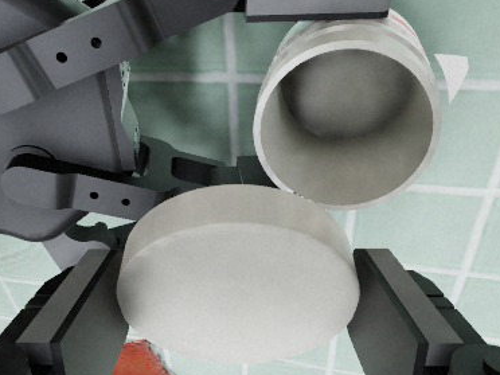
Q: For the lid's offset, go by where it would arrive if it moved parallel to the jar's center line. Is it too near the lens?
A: No

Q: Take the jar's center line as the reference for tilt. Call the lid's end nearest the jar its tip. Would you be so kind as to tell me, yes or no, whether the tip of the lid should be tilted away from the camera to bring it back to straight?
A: Yes

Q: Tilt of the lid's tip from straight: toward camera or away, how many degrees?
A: Toward, 8.8°

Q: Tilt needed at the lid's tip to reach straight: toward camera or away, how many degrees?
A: Away, 8.8°

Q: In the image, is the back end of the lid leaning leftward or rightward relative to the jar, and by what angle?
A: Rightward, 12.4°

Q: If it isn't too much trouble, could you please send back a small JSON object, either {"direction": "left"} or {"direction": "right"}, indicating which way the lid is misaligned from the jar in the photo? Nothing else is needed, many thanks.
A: {"direction": "left"}
